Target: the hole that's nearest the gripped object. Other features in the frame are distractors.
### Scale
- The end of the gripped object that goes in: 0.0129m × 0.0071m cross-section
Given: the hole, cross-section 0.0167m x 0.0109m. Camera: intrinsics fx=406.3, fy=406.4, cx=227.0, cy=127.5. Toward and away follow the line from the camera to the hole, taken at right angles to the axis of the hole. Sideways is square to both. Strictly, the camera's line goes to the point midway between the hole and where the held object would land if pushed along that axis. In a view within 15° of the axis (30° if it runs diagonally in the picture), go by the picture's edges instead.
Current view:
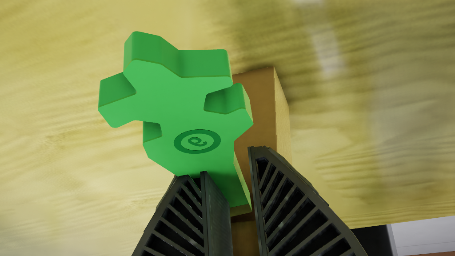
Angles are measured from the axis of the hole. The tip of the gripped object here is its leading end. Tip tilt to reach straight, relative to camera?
8° toward the camera.
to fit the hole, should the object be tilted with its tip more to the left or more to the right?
right
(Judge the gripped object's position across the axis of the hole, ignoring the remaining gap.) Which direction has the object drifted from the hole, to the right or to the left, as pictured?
It has drifted to the left.
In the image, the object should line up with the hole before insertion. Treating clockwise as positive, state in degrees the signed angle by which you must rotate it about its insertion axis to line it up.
+7°
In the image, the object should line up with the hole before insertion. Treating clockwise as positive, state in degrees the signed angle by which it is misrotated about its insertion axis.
-7°
